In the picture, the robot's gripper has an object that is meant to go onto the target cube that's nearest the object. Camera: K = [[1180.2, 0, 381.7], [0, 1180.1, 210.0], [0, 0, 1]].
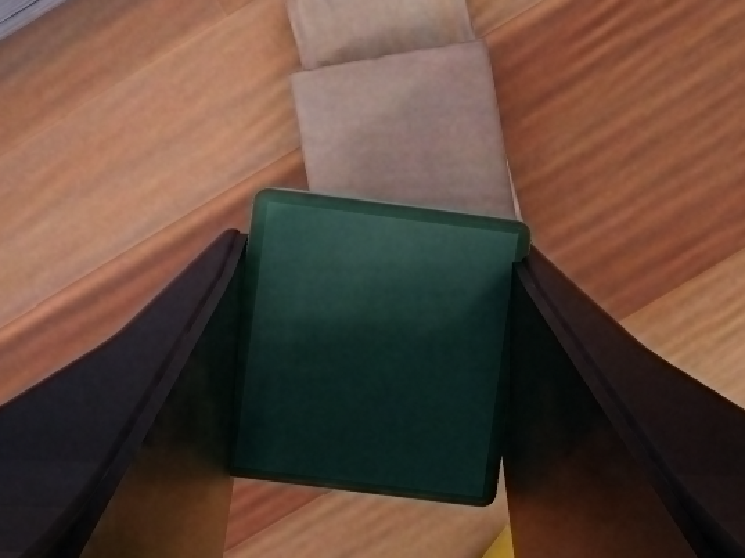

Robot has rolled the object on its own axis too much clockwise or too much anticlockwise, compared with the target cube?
clockwise
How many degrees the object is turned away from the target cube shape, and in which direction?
18° clockwise
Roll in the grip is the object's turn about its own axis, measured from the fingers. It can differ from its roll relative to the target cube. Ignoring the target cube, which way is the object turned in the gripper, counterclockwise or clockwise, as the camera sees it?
It's turned clockwise in the gripper.
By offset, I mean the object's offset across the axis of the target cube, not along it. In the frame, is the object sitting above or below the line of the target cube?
Below
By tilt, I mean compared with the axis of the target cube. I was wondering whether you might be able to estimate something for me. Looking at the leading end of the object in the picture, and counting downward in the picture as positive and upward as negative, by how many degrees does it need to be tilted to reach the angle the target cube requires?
-5°
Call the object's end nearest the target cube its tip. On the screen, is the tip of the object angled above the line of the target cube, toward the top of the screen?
No
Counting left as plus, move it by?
-5.5 mm
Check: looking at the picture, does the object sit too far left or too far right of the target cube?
Too far left
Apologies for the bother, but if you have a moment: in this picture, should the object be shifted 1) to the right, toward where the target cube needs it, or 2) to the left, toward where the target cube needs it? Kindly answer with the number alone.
1
